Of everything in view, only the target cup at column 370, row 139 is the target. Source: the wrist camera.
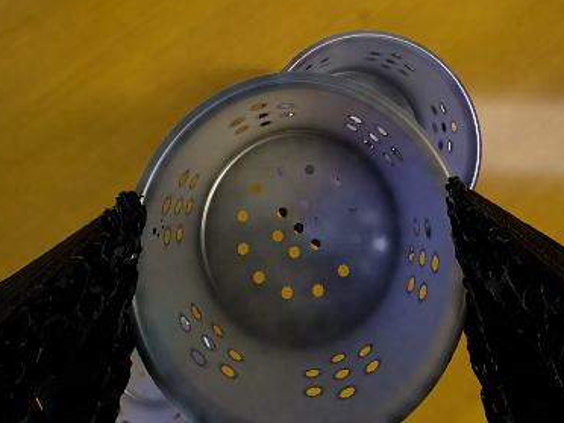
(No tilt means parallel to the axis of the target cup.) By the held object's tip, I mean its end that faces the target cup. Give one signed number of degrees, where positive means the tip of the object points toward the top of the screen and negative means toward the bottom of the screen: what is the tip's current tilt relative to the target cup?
-10

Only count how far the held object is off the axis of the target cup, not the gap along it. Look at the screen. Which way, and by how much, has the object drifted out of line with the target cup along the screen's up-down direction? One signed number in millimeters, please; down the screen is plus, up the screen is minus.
+25.5 mm

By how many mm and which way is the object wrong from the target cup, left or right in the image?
23.3 mm left

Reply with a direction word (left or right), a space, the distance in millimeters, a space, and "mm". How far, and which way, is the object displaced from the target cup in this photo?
left 23.3 mm

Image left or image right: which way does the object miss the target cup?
Image left
